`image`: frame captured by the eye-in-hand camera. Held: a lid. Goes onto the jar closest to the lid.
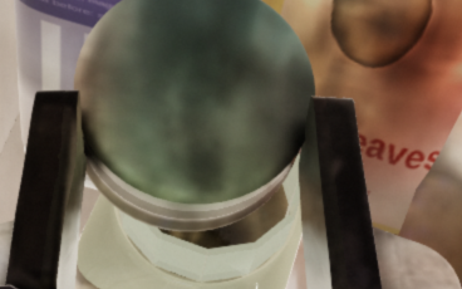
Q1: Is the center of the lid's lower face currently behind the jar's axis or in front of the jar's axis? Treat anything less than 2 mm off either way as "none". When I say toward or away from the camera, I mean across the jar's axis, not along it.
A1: none
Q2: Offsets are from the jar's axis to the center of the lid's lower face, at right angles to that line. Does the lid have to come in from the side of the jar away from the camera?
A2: Yes
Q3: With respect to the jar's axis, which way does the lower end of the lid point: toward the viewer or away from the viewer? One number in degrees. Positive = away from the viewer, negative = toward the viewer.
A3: 11
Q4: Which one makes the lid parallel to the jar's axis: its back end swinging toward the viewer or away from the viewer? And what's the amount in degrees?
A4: away, 11 degrees
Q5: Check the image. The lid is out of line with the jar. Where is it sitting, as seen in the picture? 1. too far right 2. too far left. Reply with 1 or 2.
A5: 2
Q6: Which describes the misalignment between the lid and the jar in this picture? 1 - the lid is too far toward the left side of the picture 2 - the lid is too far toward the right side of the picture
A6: 1
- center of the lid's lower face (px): (187, 117)
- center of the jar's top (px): (211, 166)
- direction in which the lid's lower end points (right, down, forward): [-0.06, 0.47, 0.88]
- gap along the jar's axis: 14.9 mm
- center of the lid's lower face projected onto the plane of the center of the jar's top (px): (180, 157)
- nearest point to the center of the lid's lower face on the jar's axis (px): (220, 127)
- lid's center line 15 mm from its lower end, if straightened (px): (195, 71)
